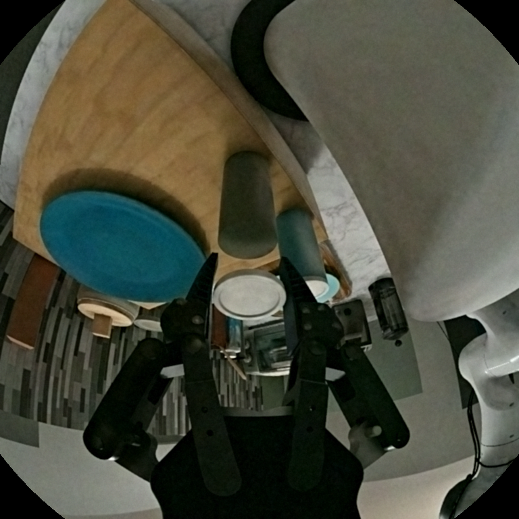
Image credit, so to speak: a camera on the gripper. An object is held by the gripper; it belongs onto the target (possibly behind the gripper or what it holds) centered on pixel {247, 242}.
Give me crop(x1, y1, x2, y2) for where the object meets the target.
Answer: crop(160, 200, 310, 350)
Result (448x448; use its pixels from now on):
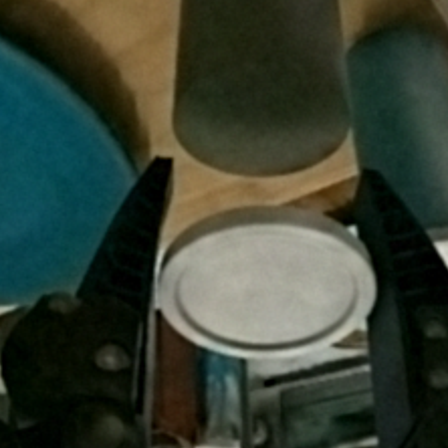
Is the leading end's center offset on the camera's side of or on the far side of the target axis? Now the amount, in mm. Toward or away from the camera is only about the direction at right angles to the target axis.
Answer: far side, 7.0 mm
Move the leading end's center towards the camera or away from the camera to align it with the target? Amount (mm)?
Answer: towards, 7.0 mm
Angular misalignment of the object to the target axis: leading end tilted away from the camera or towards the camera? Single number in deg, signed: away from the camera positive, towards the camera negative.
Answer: 14
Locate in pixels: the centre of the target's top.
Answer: [261, 127]
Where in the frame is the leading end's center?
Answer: [265, 279]
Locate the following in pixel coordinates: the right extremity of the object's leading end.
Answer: [372, 277]
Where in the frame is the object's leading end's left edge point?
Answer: [159, 280]
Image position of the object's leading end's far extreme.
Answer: [267, 340]
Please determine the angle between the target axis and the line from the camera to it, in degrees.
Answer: 51°
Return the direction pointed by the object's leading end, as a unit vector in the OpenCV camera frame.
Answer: [-0.04, -0.66, 0.75]
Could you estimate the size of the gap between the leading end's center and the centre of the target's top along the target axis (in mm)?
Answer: 32.5 mm
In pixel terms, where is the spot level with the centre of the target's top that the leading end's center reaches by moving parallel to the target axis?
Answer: [262, 147]
